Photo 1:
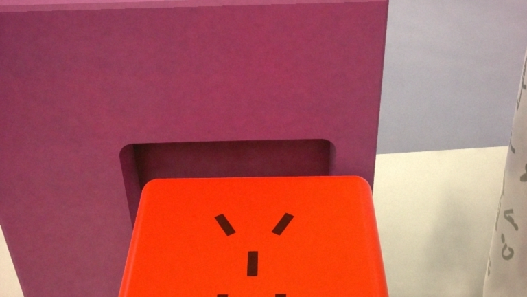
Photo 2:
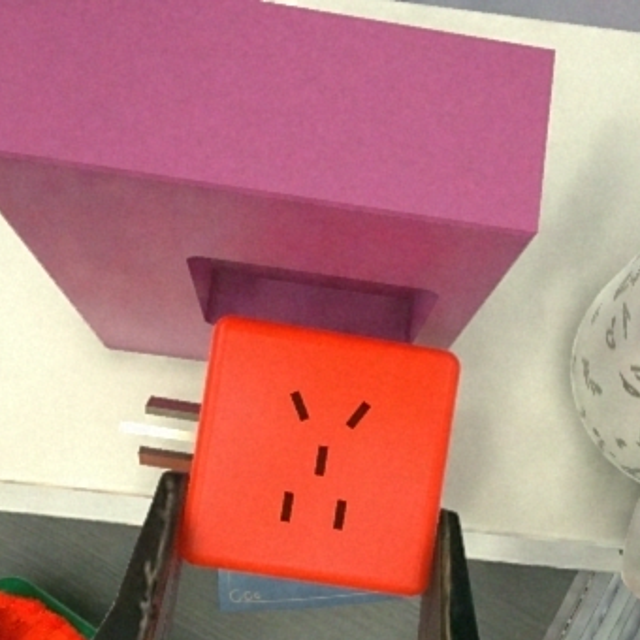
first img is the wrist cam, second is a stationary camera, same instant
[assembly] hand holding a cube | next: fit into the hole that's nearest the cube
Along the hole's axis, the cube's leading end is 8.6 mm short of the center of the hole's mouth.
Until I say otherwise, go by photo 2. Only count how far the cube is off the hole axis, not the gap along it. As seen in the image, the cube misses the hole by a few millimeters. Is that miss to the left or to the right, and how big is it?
To the right, 8.3 mm

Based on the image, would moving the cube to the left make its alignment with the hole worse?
No

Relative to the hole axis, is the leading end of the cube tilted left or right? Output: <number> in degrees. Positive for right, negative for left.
1

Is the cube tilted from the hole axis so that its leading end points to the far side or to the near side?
Near side

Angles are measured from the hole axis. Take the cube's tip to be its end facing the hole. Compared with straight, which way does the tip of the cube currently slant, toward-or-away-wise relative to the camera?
Toward the camera
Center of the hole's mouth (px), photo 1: [232, 224]
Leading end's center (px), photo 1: [259, 244]
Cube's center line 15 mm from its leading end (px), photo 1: [258, 286]
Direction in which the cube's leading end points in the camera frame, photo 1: [0.01, -0.65, 0.76]
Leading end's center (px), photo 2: [336, 345]
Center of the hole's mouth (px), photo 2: [310, 310]
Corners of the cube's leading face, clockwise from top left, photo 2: [220, 310], [460, 349], [427, 372], [237, 342]
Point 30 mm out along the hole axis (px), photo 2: [295, 418]
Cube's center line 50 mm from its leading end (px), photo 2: [308, 528]
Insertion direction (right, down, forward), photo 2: [0.12, -0.98, 0.14]
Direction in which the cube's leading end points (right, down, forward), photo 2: [0.15, -0.99, 0.02]
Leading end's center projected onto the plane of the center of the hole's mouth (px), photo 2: [340, 315]
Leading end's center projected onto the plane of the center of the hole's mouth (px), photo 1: [259, 225]

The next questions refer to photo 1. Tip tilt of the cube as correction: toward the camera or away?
As correction, the tip should be tilted 7° away from the camera.
